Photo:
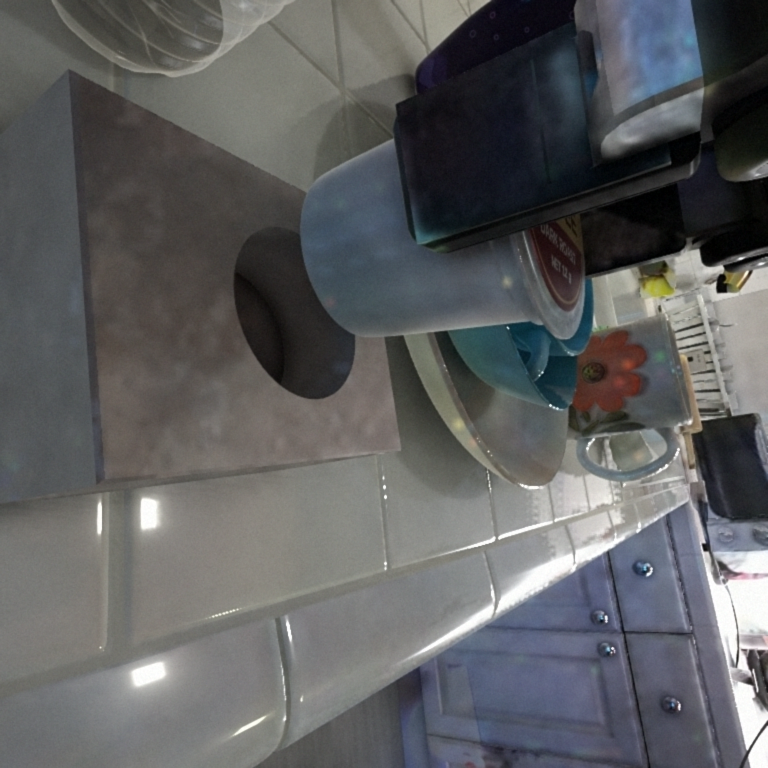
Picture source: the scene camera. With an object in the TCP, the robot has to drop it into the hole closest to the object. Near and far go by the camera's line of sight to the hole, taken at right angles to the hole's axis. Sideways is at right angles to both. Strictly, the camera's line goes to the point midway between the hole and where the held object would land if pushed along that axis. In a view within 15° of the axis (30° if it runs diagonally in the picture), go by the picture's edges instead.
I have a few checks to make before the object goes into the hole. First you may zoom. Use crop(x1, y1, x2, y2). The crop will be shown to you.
crop(50, 50, 500, 500)
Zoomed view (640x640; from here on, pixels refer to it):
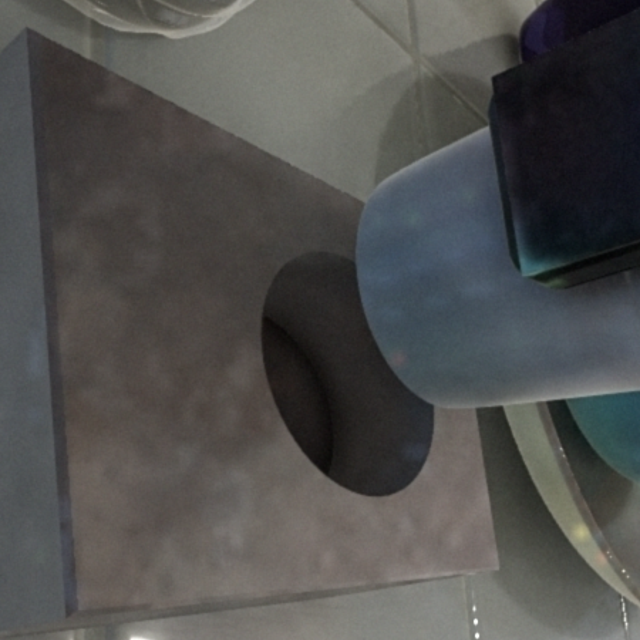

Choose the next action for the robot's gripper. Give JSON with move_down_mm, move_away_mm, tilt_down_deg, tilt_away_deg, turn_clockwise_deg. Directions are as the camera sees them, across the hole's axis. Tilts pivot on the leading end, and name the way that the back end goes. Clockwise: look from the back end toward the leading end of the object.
{"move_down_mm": 7.7, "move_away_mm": -6.7, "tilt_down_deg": -5, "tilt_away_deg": 3, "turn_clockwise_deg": 0}

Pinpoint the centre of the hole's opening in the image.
(358, 373)

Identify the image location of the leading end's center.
(429, 295)

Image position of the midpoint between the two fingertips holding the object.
(581, 255)

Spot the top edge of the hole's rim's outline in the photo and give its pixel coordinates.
(309, 252)

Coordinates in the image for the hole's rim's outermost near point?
(277, 409)

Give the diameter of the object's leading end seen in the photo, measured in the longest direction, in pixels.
239 px

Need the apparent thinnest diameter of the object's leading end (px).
129 px

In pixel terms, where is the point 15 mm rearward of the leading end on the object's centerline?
(509, 272)

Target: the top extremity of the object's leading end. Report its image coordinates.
(394, 176)

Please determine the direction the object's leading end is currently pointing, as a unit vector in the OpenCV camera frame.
[-0.83, 0.10, 0.54]

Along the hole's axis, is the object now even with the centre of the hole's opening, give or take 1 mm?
No

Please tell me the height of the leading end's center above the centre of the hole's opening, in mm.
14 mm

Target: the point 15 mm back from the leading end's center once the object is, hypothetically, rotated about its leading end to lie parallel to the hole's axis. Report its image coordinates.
(509, 262)

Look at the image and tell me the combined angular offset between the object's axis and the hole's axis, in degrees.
6 degrees
